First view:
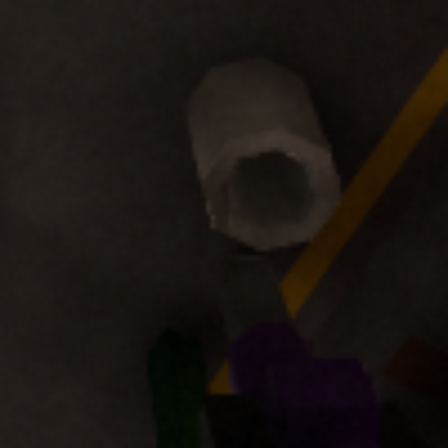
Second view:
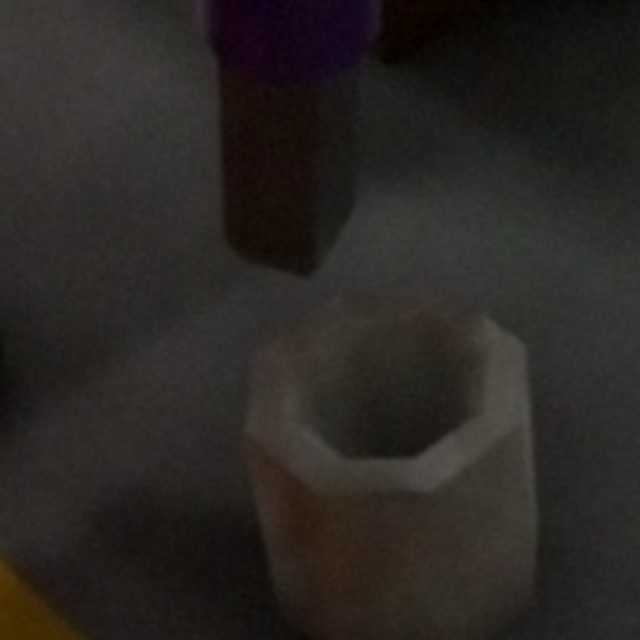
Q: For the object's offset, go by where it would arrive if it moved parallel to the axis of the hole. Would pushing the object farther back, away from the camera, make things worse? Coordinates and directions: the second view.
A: Yes
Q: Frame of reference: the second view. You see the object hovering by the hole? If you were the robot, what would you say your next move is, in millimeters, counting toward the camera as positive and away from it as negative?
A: +9.8 mm
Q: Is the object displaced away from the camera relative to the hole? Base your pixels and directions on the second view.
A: Yes
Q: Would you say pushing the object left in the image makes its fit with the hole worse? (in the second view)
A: Yes
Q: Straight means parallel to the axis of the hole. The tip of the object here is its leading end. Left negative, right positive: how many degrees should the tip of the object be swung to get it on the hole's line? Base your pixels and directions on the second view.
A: 6°
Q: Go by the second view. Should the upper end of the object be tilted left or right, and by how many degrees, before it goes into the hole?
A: Left, 6 degrees
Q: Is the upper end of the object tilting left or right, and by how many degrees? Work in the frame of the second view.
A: Right, 6 degrees
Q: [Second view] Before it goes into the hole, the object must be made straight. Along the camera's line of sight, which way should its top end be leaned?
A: Away from the camera
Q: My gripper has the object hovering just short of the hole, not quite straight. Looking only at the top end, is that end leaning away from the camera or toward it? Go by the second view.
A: Toward the camera.
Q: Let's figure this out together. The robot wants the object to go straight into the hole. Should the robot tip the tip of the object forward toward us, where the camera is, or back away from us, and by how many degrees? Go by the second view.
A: Forward toward us, 4 degrees.
